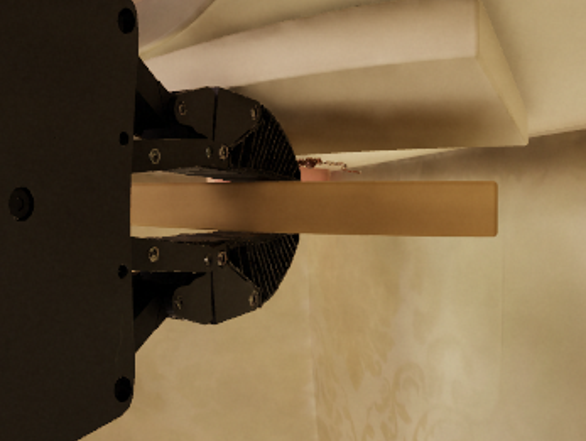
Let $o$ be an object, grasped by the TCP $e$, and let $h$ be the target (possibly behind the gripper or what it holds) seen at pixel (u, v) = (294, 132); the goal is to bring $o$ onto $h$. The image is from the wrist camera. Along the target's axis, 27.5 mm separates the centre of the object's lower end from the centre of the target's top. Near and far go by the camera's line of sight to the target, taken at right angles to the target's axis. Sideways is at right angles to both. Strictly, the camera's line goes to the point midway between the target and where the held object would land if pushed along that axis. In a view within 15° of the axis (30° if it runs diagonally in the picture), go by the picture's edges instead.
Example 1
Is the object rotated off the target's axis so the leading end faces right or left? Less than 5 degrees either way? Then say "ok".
ok
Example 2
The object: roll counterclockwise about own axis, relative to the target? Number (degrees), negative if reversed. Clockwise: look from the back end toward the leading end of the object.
-9
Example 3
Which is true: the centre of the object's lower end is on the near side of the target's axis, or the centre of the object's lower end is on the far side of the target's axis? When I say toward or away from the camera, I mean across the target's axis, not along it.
Far side
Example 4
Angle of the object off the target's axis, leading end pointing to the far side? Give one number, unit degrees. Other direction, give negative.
-1
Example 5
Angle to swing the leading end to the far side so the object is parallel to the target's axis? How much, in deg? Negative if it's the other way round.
1
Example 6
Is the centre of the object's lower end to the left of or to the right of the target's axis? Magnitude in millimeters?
Right, 3.3 mm
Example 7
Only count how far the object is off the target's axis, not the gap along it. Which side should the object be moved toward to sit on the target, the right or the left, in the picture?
left
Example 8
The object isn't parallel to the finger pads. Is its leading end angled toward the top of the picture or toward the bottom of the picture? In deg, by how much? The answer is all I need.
Up, 90 degrees
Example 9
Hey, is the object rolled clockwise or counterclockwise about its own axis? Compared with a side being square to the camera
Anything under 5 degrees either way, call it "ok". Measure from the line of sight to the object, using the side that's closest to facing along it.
Counterclockwise
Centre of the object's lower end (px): (298, 189)
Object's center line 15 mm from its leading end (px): (298, 218)
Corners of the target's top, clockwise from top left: (56, 128), (479, 54), (528, 146), (236, 159)
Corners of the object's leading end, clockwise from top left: (60, 184), (497, 180), (494, 193), (222, 193)
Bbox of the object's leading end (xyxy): [60, 180, 497, 193]
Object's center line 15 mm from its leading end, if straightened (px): (298, 218)
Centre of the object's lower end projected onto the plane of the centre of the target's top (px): (300, 137)
